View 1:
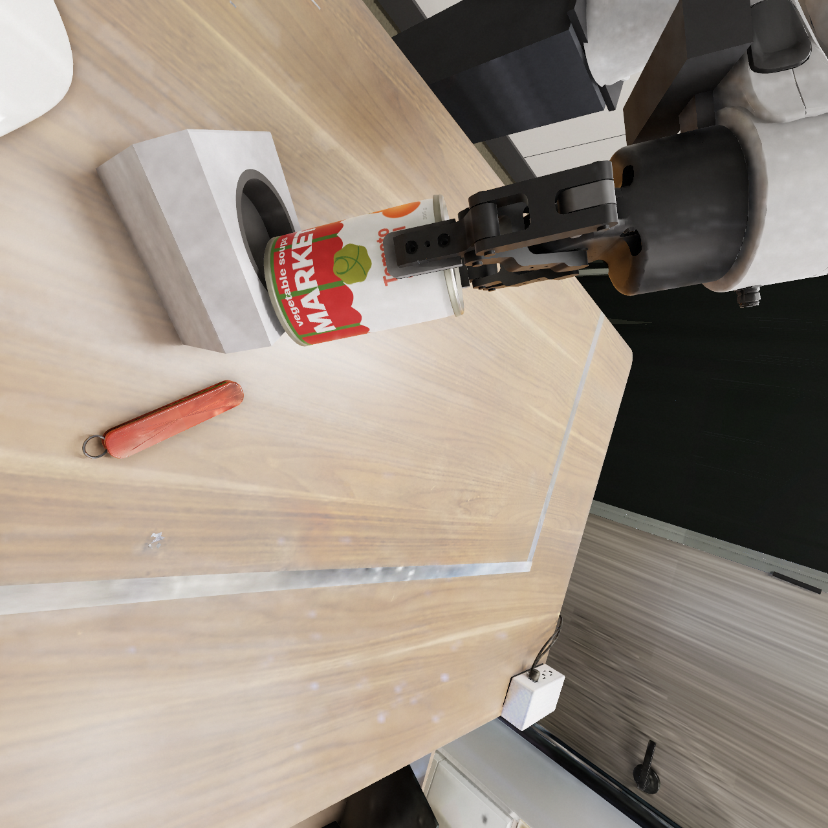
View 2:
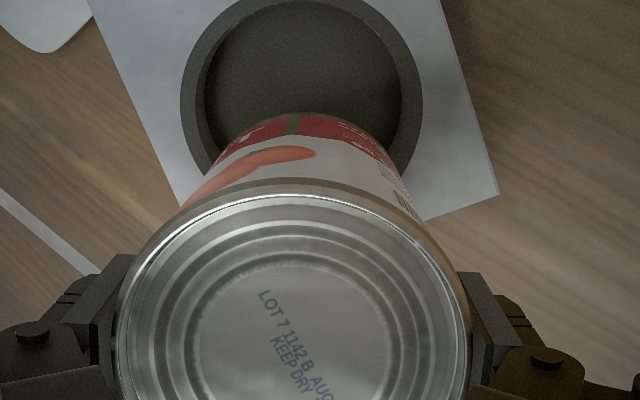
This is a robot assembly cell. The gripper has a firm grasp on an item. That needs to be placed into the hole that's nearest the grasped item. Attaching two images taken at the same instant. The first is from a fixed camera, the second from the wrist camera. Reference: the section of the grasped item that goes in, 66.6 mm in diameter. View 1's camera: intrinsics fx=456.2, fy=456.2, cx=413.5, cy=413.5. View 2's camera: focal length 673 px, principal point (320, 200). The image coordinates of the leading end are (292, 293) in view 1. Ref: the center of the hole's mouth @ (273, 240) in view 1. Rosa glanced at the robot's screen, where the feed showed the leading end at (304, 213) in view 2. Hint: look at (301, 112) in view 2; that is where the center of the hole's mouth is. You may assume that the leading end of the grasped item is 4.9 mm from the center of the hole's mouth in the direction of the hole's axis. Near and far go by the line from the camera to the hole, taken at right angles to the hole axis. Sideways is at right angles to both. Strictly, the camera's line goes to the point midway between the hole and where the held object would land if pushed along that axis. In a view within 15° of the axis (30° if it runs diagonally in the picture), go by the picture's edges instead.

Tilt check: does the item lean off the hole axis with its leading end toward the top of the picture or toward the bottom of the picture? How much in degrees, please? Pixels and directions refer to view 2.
1.9 degrees down

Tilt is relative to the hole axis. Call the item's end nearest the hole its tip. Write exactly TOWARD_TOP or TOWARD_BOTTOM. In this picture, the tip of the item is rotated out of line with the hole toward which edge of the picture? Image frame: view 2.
TOWARD_BOTTOM

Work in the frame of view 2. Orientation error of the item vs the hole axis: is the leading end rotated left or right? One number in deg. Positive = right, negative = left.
-0.2

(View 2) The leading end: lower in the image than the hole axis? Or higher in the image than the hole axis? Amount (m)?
0.0324 m lower

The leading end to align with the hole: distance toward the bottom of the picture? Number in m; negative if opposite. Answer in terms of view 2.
-0.0324
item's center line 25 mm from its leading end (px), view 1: (329, 284)
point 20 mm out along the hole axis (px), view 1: (304, 234)
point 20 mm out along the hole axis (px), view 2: (299, 123)
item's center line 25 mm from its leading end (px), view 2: (302, 236)
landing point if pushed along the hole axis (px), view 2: (305, 209)
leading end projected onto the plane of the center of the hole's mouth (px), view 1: (285, 294)
